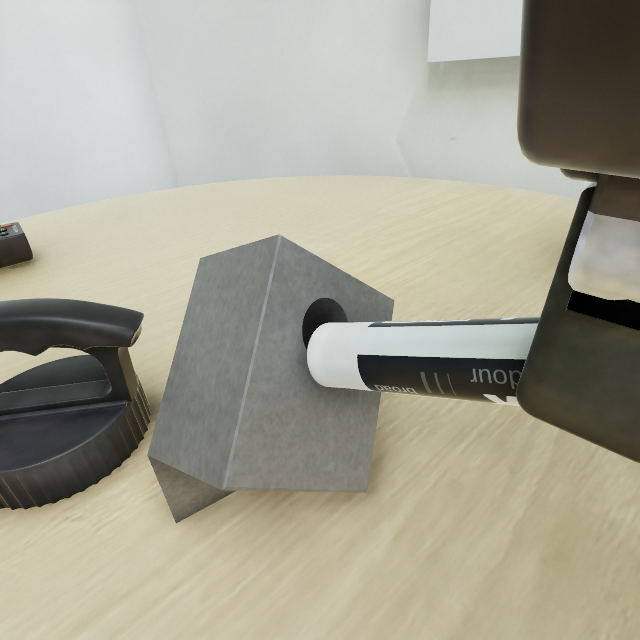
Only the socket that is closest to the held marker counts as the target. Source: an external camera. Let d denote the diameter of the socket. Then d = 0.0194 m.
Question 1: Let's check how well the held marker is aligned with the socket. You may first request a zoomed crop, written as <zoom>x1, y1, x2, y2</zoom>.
<zoom>250, 180, 560, 490</zoom>
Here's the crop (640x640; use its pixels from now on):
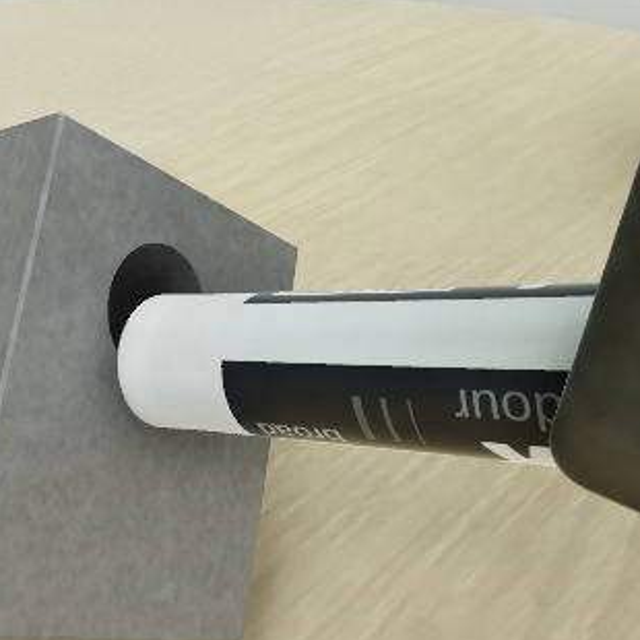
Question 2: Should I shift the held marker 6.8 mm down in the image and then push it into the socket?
No. That move goes the wrong way. Move the held marker 6.8 mm up in the image. Then guide it straight in.
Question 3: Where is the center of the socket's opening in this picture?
[158, 311]
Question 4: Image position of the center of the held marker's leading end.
[163, 360]
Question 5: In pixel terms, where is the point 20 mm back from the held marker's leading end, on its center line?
[281, 364]
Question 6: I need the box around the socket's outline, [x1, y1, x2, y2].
[107, 242, 204, 380]
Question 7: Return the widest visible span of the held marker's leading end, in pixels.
132
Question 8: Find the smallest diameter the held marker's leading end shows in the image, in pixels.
91
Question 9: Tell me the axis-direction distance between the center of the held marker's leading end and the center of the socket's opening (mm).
1.1
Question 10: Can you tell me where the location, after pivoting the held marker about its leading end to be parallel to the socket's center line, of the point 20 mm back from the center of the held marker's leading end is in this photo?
[281, 363]
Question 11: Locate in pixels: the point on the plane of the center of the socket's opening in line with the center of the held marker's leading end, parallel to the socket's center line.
[157, 360]
